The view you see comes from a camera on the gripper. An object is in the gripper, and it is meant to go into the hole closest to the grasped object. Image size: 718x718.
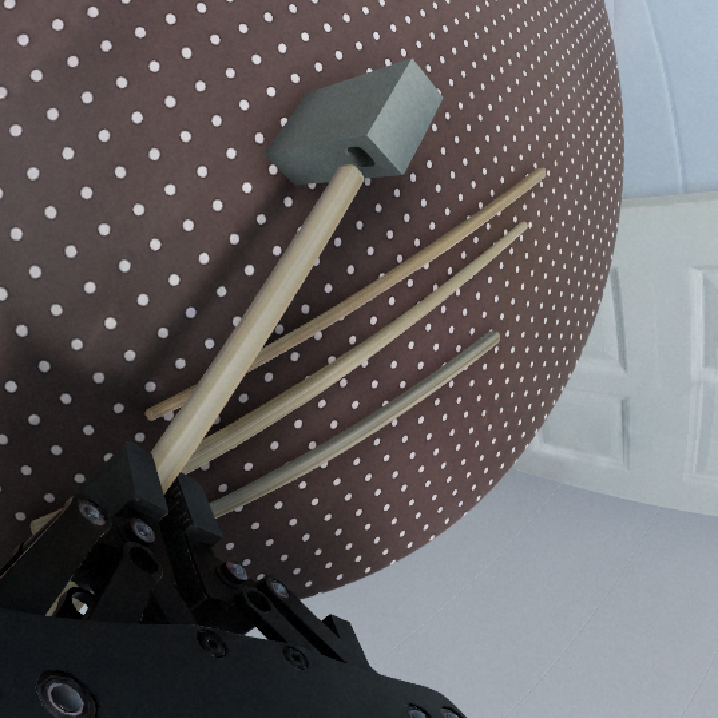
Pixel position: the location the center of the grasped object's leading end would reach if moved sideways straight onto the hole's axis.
(349, 174)
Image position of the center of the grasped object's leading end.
(353, 170)
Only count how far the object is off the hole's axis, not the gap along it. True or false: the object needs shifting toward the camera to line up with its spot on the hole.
False
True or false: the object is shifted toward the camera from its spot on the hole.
True
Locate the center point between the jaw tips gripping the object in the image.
(138, 483)
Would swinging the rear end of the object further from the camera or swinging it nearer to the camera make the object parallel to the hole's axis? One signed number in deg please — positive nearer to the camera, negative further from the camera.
-7
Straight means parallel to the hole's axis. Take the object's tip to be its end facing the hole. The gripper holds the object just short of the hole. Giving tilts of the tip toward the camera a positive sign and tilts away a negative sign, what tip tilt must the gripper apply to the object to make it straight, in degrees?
+7°
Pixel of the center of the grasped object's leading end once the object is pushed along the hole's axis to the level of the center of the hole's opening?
(363, 153)
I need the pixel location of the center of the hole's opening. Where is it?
(359, 157)
